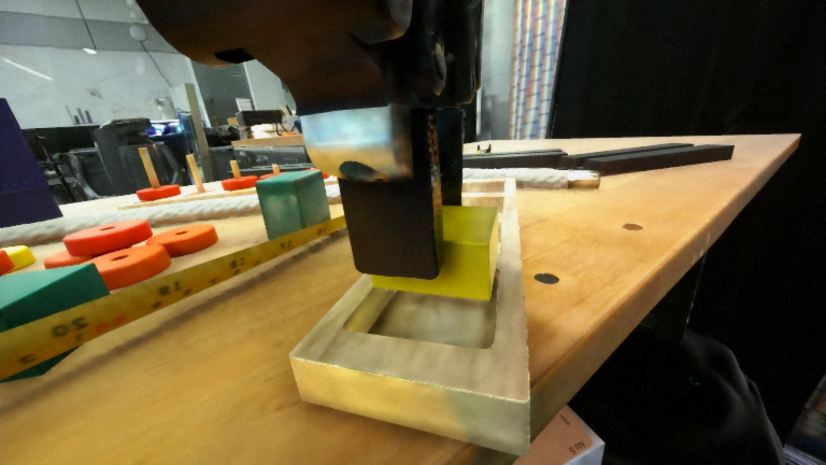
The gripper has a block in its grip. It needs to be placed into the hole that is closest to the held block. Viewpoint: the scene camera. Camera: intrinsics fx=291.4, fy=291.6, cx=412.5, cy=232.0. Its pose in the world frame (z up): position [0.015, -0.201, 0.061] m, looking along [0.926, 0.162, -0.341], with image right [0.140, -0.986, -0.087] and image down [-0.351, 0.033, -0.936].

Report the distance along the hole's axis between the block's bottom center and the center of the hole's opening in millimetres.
6.1 mm
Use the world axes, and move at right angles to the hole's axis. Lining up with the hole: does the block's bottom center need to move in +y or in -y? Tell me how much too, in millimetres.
3.1 mm +y
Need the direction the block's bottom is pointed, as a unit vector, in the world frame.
[0.03, 0.00, -1.00]
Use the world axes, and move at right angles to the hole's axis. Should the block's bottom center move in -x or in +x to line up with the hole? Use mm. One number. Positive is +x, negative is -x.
-5.1
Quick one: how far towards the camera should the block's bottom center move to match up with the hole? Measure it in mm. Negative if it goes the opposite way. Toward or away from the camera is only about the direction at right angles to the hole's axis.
4.7
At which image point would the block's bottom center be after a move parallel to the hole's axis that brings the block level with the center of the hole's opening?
(441, 286)
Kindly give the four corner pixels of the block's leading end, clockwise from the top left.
(406, 246), (498, 252), (490, 302), (372, 288)
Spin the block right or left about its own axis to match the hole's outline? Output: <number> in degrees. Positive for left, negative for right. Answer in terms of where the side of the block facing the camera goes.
-1
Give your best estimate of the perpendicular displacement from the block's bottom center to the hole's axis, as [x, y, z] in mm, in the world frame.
[-5.1, 3.1, 0.0]
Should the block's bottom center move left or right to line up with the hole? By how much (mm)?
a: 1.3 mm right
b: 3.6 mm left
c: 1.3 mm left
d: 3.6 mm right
b
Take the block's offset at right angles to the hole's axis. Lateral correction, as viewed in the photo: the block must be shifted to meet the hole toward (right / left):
Left
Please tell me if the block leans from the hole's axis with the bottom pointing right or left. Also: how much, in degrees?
0°
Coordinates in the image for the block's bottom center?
(440, 268)
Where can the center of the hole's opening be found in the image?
(430, 295)
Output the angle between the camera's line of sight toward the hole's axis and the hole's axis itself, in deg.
58
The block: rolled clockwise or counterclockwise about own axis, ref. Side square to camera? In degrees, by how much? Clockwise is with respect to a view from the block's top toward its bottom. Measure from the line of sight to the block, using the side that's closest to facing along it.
16° clockwise
